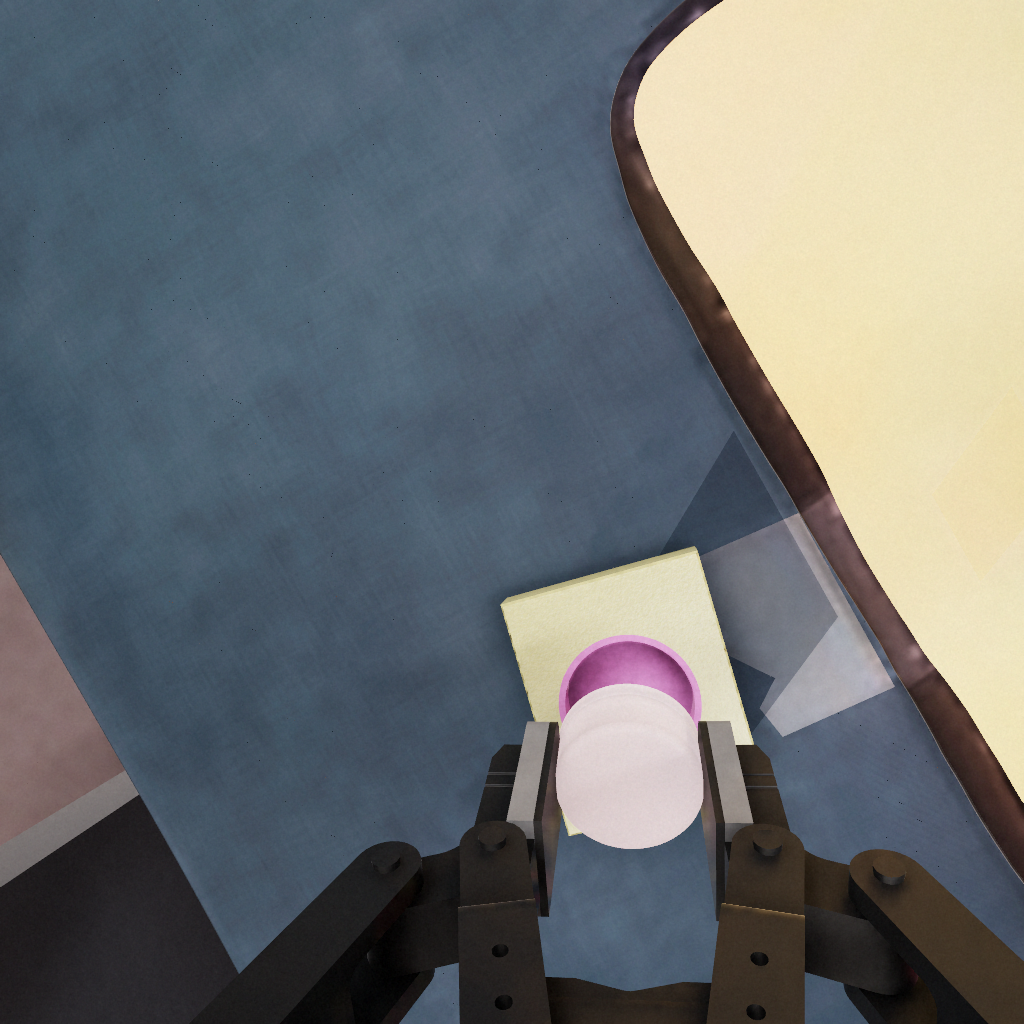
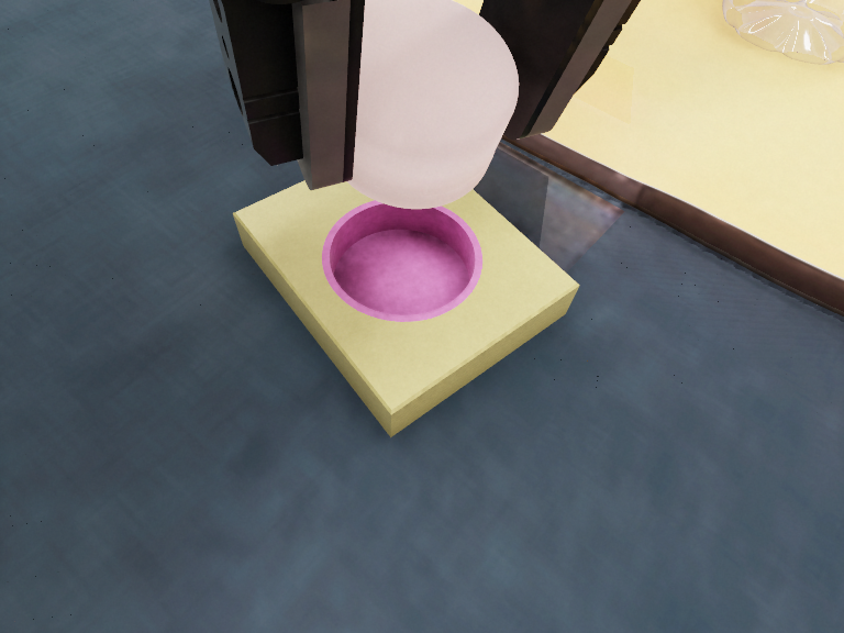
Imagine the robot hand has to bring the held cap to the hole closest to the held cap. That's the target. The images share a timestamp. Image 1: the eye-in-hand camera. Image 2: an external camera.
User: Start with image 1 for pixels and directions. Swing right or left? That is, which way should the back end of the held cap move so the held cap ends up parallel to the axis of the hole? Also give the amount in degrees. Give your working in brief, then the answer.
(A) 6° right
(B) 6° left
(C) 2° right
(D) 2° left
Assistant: Leading end at (628,744)
10 mm back along its center line: (628,770)
If it were straight, that would be at (627,759)
The difference has a component of 1.4 px right
At about 4.62 px/mm, that's 1.4 / 4.62 = 0.3 mm
Its back end leans asin(0.3 / 10) = 2° that way, so its leading end points left
Answer: D
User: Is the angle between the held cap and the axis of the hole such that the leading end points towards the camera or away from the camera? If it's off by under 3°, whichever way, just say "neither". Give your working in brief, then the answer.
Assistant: If it were straight, the held cap would be seen about 18° from end-on
It's seen about 34° from end-on
Its back end leans 34 - 18 = 16° away from the camera, so its leading end points towards the camera
Answer: Towards
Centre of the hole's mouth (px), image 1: (629,704)
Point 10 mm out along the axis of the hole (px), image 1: (628,715)
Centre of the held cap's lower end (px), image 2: (408,133)
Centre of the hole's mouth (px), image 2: (402,254)
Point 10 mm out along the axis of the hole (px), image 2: (404,225)
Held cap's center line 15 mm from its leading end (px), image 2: (422,73)
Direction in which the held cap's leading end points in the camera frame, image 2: [-0.17, 0.32, 0.93]
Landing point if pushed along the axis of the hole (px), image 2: (403,253)
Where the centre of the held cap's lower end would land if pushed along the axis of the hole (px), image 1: (630,703)
